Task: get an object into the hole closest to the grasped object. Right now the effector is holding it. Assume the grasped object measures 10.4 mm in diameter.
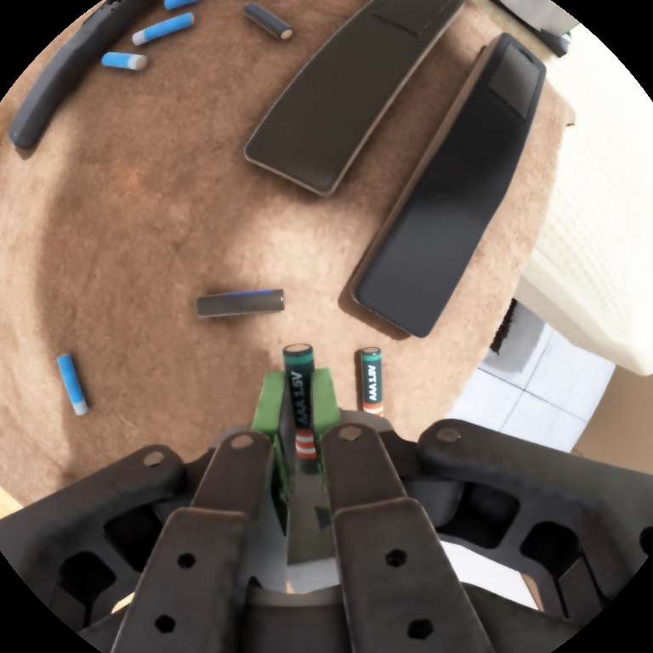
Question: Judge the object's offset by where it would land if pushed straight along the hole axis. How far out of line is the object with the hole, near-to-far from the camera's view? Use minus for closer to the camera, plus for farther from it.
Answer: +2.0 mm
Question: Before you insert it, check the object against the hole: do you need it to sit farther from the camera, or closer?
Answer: Closer
